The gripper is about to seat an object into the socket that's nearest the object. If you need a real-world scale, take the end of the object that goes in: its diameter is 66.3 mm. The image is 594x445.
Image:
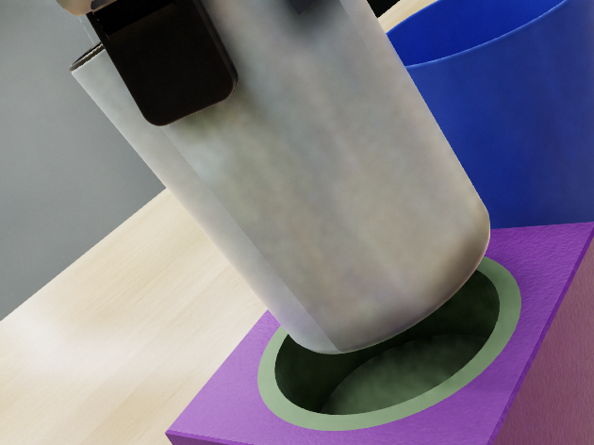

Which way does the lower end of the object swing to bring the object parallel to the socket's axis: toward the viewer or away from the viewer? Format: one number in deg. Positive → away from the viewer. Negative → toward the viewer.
3

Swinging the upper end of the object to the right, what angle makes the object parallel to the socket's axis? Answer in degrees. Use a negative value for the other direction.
9

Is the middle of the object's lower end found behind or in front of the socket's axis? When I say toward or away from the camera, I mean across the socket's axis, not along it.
Behind

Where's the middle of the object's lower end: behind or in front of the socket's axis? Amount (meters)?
0.0068 m behind
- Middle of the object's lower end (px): (389, 278)
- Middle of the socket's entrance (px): (381, 330)
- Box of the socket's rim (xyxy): [275, 260, 498, 414]
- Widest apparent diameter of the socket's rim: 238 px
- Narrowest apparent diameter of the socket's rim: 131 px
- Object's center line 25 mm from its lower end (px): (342, 211)
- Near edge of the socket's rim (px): (410, 399)
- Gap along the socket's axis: 0.0106 m
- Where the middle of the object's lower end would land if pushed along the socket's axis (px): (402, 307)
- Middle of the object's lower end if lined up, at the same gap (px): (367, 301)
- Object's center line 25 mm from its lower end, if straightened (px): (356, 205)
